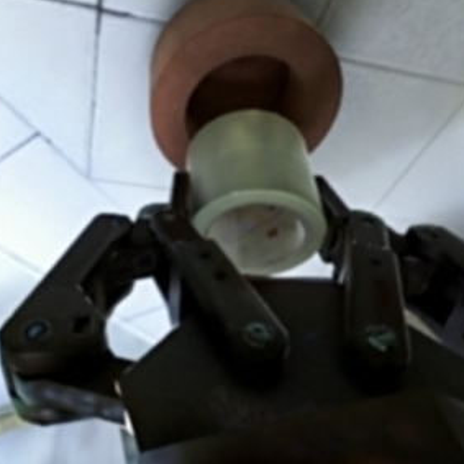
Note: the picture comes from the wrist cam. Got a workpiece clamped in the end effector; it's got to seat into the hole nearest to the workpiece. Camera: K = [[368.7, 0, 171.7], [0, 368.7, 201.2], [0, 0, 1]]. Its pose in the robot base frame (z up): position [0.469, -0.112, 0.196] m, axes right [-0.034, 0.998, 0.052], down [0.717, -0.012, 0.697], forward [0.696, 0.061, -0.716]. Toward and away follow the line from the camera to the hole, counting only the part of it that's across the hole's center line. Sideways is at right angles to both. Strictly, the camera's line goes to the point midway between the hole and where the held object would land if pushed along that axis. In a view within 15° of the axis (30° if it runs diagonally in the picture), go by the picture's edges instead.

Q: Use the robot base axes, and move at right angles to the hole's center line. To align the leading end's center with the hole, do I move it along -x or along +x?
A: -x

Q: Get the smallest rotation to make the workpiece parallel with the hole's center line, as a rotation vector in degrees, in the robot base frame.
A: [-6, -3, 0]

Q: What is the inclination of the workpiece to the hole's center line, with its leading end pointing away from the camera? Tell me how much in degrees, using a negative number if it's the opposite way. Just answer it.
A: 0

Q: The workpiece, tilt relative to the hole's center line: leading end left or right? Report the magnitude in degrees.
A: right, 7 degrees

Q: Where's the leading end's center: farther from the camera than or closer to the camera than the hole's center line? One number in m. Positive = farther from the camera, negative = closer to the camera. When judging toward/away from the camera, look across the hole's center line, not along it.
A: 0.0171

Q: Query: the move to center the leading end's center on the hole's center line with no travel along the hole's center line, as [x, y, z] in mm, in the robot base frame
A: [-18.4, -0.9, 0.0]
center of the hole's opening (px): [245, 115]
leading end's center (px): [244, 160]
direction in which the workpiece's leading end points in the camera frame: [0.05, -0.73, 0.68]
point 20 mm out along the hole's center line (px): [254, 140]
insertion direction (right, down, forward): [-0.05, -0.70, 0.72]
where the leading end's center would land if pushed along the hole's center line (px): [240, 148]
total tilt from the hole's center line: 7 degrees
